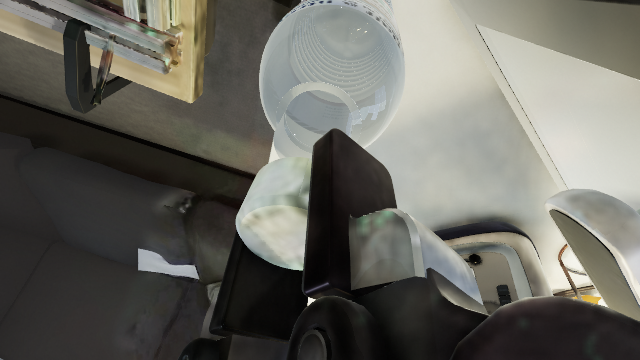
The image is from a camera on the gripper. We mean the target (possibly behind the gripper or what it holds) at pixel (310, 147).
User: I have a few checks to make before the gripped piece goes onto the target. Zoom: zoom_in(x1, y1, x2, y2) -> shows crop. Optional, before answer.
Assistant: zoom_in(190, 90, 400, 300)
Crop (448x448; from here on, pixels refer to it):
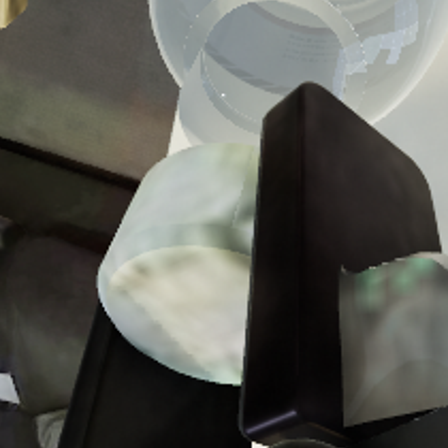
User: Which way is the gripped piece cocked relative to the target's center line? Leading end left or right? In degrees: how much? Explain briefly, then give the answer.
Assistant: Leading end at (241, 230)
10 mm back along its center line: (225, 294)
If it were straight, that would be at (223, 294)
The difference has a component of 1.4 px right
At about 8.97 px/mm, that's 1.4 / 8.97 = 0.2 mm
Its back end leans asin(0.2 / 10) = 1° that way, so its leading end points left
Answer: 1° left
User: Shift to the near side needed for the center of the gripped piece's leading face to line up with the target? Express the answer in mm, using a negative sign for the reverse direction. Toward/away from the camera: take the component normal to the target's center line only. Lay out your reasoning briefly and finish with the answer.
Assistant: Leading end at (241, 230), target at (257, 122)
Gap along the axis ≈ 18.9 mm
Pushed straight on, it lands at (267, 139)
Its miss has a component of 13.7 px to the far side
Scale that way ≈ 5.41 px/mm
Offset = 13.7 / 5.41 = 2.5 mm
Answer: +2.5
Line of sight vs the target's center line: 37°
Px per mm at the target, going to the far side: 5.5
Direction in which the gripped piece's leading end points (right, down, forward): [0.14, -0.66, 0.74]
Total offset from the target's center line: 3.3 mm
